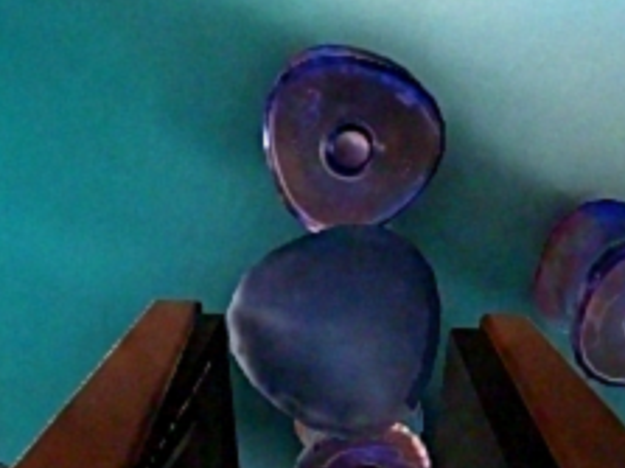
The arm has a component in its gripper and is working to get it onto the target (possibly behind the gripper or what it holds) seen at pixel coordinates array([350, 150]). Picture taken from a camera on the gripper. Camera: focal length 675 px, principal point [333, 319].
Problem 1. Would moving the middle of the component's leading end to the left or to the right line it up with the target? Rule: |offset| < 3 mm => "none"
none
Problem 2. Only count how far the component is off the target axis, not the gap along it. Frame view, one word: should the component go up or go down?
up
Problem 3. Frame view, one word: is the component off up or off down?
down
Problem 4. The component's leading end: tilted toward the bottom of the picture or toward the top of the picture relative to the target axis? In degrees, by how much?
Down, 24.9°
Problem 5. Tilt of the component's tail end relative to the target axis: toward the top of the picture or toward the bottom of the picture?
Up
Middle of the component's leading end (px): [339, 328]
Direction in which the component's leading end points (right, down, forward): [-0.04, 0.00, 1.00]
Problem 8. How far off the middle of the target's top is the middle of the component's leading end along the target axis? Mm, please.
Unclear from nearly end-on: about 23 to 34 mm. A side view would settle it.
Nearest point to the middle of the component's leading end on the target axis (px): [358, 213]
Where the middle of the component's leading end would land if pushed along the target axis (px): [337, 235]
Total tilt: 25.0°
